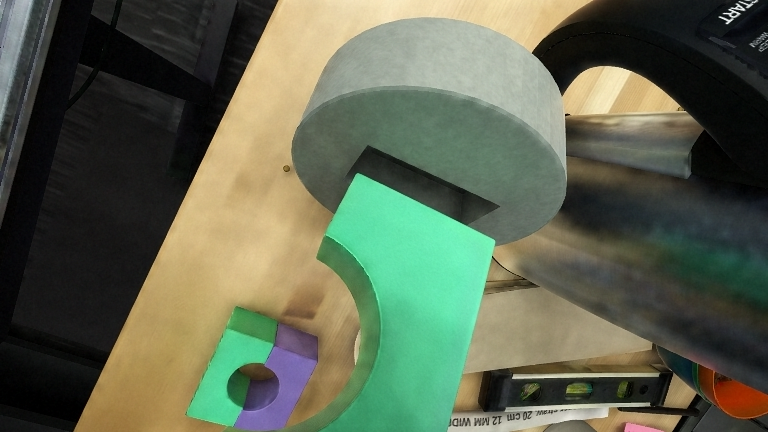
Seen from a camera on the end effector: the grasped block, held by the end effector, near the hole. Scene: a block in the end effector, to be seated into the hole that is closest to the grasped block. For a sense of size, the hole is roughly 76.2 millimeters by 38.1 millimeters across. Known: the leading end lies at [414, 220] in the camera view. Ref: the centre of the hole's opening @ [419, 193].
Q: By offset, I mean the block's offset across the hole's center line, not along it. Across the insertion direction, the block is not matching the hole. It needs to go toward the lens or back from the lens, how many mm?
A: Toward the lens, 4 mm.
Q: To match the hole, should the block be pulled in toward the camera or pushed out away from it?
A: Pulled in
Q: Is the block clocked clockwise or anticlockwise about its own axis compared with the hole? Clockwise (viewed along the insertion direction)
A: Anticlockwise
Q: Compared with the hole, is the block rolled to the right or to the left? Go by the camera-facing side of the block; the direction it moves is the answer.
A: Left
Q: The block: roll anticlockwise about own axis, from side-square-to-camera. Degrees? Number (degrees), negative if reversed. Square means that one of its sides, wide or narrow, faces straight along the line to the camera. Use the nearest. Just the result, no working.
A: -10
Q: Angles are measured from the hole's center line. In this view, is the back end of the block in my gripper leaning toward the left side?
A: Yes
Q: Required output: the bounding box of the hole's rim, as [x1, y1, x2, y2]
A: [342, 144, 501, 230]
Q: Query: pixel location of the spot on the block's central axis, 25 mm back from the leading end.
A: [398, 261]
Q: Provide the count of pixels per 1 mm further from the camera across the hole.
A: 1.0
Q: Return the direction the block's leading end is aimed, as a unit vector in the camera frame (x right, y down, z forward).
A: [0.36, -0.81, 0.47]
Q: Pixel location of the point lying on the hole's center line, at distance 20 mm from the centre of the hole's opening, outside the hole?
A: [412, 225]
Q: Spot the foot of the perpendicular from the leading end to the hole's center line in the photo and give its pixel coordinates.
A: [414, 216]
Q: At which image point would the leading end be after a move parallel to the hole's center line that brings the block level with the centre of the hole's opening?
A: [419, 197]
